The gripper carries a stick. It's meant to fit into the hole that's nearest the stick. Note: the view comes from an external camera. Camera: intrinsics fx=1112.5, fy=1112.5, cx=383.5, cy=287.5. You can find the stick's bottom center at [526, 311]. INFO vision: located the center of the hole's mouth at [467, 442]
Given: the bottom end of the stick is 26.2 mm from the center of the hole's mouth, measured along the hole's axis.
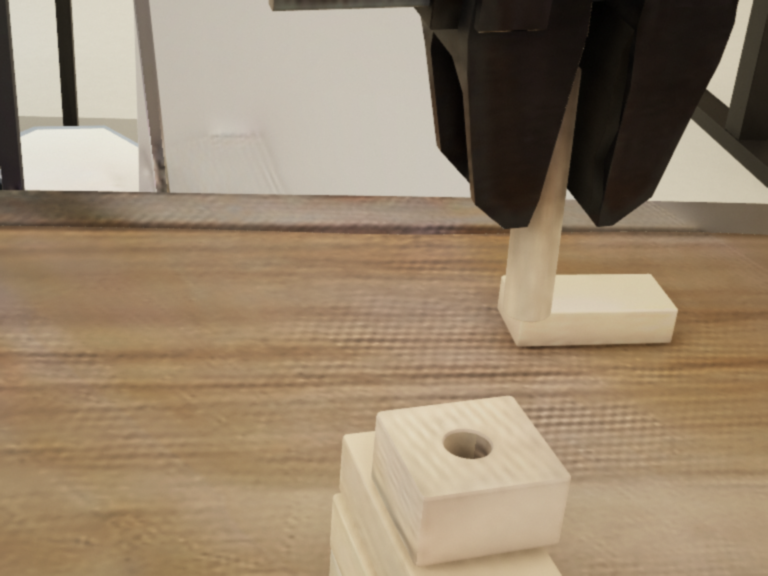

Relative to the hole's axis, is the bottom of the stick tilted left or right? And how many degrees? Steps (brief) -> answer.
Bottom at [526, 311]
20 mm back along its center line: [537, 214]
If it were straight, that would be at [540, 215]
The difference has a component of 3.1 px left
At about 5.54 px/mm, that's 3.1 / 5.54 = 0.6 mm
Its top leans asin(0.6 / 20) = 2° that way, so its bottom points right
Answer: right, 2°

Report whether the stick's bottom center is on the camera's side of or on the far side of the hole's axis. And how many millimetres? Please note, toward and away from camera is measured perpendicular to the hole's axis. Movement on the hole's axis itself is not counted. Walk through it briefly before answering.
Bottom at [526, 311], hole at [467, 442]
Gap along the axis ≈ 26.2 mm
Pushed straight in, it lands at [509, 425]
Its miss has a component of 23.3 px away from the camera
Scale that way ≈ 2.86 px/mm
Offset = 23.3 / 2.86 = 8.1 mm
Answer: far side, 8.1 mm

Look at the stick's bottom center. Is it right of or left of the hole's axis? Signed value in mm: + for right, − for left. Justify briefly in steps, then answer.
Bottom at [526, 311], hole at [467, 442]
Gap along the axis ≈ 26.2 mm
Pushed straight in, it lands at [509, 425]
Its miss has a component of 38.9 px right
Scale that way ≈ 5.08 px/mm
Offset = 38.9 / 5.08 = 7.7 mm
Answer: 7.7

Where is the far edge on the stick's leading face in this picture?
[527, 300]

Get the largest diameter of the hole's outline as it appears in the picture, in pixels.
49 px

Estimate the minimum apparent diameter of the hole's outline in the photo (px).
28 px

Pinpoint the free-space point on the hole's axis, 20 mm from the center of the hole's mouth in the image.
[479, 354]

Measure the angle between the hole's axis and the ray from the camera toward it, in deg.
55°

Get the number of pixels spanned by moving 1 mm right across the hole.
5.1

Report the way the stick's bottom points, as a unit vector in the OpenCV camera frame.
[-0.04, 0.89, 0.46]
